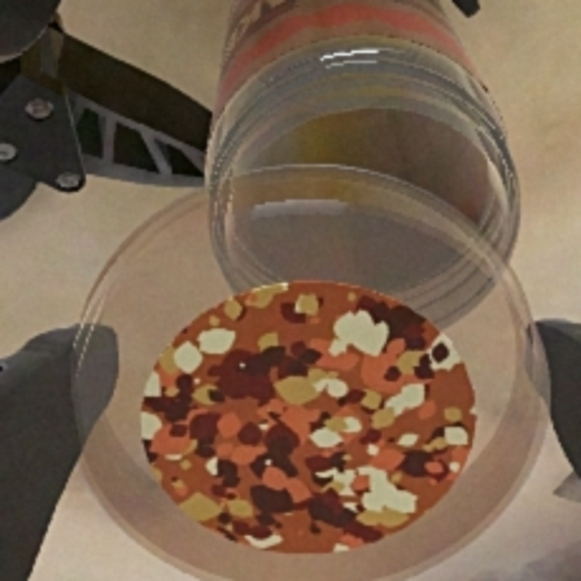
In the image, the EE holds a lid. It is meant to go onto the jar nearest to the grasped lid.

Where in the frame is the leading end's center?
(307, 372)
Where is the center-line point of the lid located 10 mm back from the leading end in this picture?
(309, 417)
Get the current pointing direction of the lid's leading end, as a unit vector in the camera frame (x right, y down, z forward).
[-0.03, -0.38, 0.92]
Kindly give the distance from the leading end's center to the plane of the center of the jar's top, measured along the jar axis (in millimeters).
38 mm
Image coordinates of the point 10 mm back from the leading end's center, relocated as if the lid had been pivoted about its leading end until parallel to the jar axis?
(309, 425)
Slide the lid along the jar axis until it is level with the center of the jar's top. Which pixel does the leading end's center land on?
(301, 226)
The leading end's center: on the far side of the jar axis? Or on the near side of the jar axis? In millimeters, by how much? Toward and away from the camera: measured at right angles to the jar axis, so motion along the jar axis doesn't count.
near side, 4 mm
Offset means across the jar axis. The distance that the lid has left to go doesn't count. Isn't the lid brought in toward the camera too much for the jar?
Yes
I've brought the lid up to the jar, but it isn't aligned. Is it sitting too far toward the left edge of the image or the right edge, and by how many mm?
The left edge, 12 mm
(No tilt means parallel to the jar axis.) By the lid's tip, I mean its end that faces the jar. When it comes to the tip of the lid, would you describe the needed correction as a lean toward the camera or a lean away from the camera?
Toward
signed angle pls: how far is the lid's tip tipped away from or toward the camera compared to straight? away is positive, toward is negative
+7.9°
